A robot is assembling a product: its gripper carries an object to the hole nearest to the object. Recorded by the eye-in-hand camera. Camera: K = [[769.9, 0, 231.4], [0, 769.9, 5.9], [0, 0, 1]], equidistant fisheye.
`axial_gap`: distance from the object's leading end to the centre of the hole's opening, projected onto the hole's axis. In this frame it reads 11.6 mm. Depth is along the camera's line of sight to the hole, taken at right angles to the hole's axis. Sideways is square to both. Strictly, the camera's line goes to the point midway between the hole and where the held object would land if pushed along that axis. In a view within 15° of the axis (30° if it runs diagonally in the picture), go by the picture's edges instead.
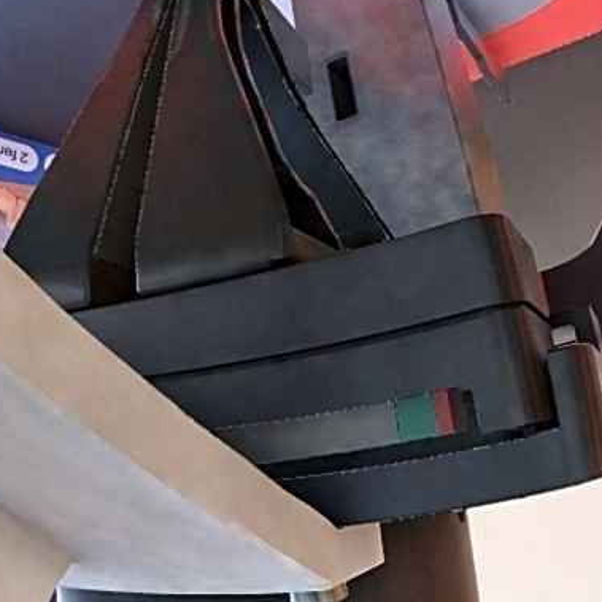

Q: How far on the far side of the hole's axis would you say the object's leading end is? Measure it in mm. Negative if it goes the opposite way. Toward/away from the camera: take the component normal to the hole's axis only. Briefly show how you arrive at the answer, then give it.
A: Leading end at (303, 71), hole at (341, 88)
Gap along the axis ≈ 11.6 mm
Pushed straight in, it lands at (327, 93)
Its miss has a component of 6.9 px to the far side
Scale that way ≈ 3.12 px/mm
Offset = 6.9 / 3.12 = 2.2 mm
=> 2.2
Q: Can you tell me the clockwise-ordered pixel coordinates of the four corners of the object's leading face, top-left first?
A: (292, 47), (307, 41), (315, 95), (299, 101)
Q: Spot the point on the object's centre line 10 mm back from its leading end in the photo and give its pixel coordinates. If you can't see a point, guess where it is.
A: (284, 50)
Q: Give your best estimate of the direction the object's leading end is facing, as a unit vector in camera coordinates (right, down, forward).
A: [0.49, 0.53, 0.69]
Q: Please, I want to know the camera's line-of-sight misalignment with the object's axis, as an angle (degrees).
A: 39 degrees
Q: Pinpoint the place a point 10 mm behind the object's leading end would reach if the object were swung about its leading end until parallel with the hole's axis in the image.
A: (281, 50)
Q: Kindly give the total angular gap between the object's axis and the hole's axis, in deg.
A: 5 degrees
